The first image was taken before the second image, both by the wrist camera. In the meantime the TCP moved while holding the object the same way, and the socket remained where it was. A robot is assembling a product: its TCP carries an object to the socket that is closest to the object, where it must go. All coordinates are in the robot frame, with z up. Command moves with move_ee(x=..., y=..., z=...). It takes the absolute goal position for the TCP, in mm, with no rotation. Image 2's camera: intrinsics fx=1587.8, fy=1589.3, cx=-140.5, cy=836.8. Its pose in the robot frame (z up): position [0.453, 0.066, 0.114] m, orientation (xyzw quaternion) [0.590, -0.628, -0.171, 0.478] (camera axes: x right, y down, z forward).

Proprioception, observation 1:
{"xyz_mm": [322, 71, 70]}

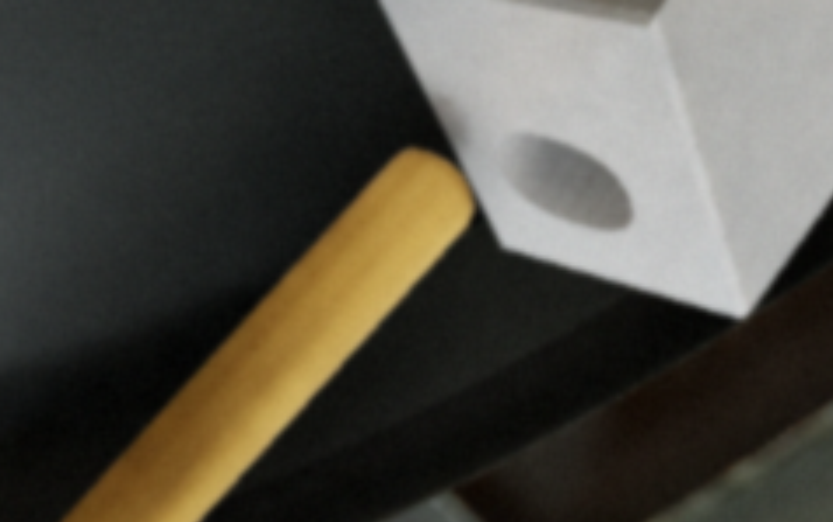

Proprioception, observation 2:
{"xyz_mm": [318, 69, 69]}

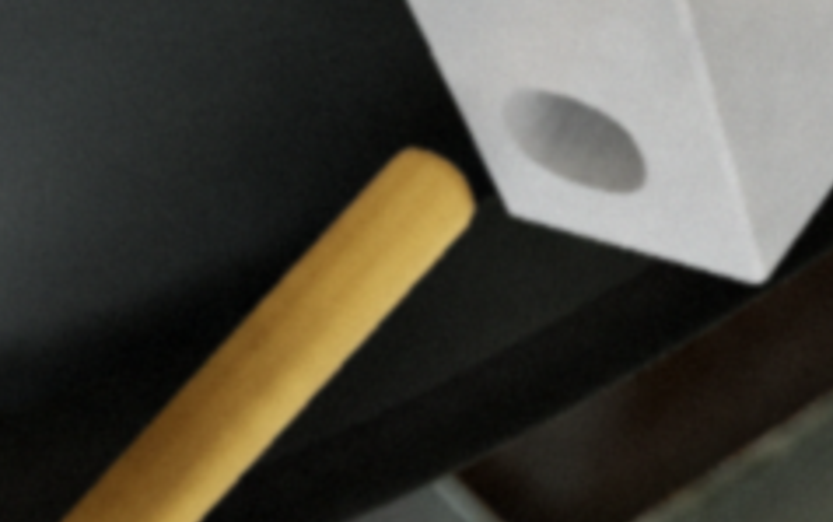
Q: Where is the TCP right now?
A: [318, 69, 69]
